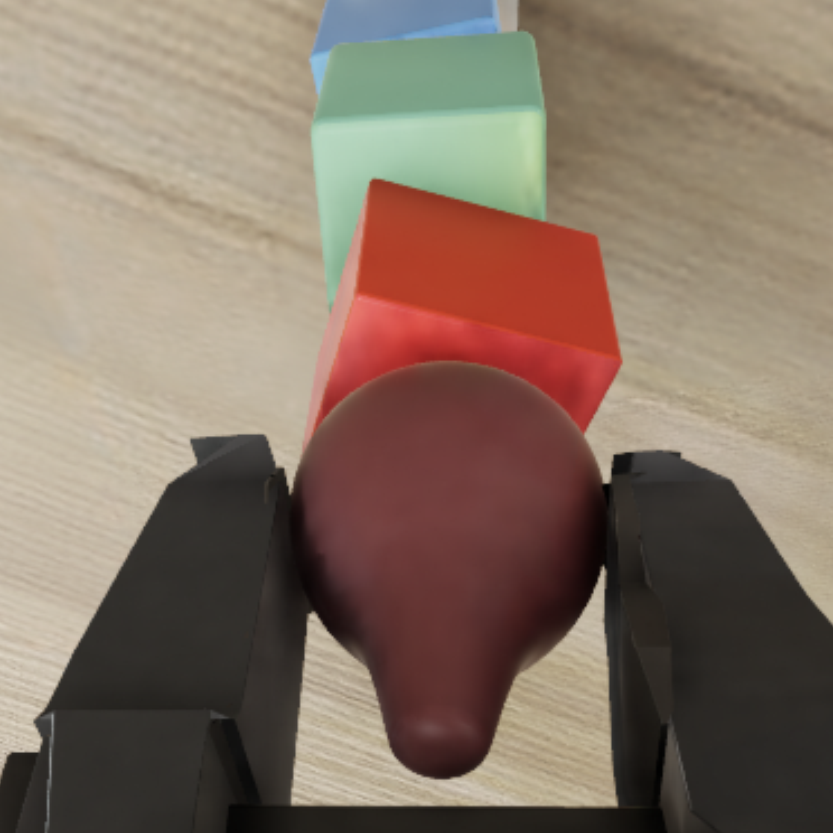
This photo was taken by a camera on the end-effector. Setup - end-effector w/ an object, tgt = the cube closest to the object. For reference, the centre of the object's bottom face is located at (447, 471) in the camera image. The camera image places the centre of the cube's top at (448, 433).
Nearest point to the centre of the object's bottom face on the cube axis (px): (448, 470)
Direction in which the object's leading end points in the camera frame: [0.11, -0.56, 0.82]

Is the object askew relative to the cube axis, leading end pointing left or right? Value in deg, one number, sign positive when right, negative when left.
1

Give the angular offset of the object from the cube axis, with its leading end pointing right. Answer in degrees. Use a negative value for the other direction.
1
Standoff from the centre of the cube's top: 7 mm
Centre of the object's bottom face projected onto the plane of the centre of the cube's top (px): (448, 434)

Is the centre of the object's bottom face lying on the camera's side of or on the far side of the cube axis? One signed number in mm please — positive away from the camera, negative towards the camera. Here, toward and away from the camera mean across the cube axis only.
0

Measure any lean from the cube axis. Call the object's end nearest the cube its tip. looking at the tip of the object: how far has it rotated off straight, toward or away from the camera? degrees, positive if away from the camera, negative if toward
+3°
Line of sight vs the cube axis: 36°

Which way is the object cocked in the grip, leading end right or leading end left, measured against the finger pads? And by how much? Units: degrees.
0°
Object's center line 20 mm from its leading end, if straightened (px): (446, 598)
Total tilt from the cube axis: 3°
